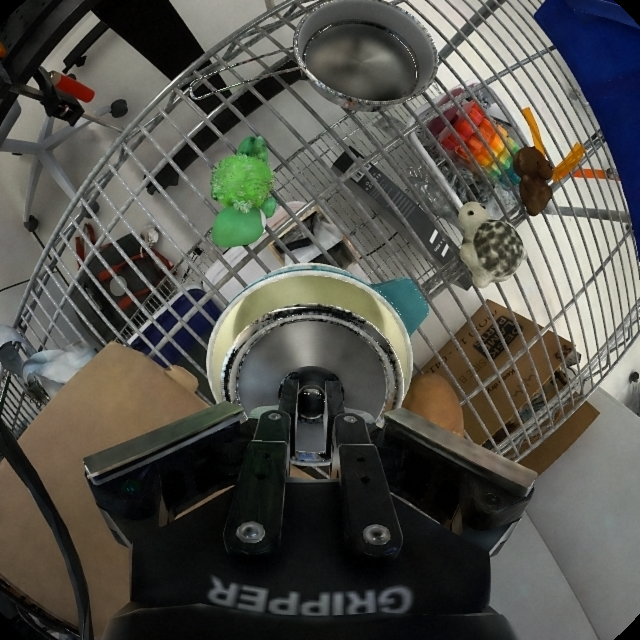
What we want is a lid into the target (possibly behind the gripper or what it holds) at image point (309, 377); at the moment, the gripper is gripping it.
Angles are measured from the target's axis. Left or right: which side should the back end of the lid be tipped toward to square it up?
Right
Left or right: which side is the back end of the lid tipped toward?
Left
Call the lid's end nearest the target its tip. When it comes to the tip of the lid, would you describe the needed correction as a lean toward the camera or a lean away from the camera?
Toward
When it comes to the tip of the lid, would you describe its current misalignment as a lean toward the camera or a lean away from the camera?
Away
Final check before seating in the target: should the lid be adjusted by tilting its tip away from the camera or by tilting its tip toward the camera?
It should be adjusted by tilting its tip 5° toward the camera.
